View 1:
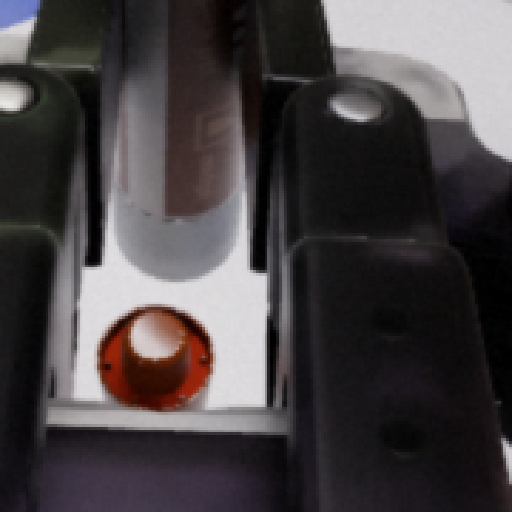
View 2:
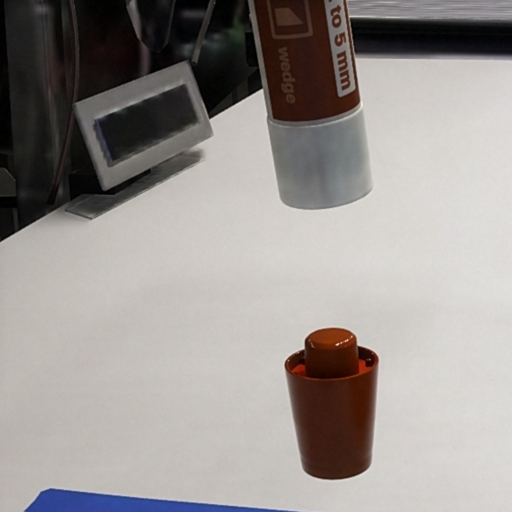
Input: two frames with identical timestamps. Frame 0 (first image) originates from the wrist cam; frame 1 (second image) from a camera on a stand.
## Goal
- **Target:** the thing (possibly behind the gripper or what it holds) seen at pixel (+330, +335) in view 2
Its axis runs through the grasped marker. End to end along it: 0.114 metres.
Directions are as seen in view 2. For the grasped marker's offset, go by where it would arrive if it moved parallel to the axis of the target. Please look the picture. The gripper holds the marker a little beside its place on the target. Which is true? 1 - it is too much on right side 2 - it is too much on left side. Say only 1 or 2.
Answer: 1
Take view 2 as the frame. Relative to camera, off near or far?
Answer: Near
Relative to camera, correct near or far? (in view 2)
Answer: Far
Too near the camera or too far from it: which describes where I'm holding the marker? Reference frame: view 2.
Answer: Too near the camera.
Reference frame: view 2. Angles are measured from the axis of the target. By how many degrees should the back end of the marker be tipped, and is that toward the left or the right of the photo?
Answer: 6°, toward the right.
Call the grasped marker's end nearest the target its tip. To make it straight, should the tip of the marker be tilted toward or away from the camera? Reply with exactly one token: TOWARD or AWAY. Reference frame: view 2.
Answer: TOWARD
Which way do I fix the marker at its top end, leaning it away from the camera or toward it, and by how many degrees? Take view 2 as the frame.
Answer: Away from the camera, 6°
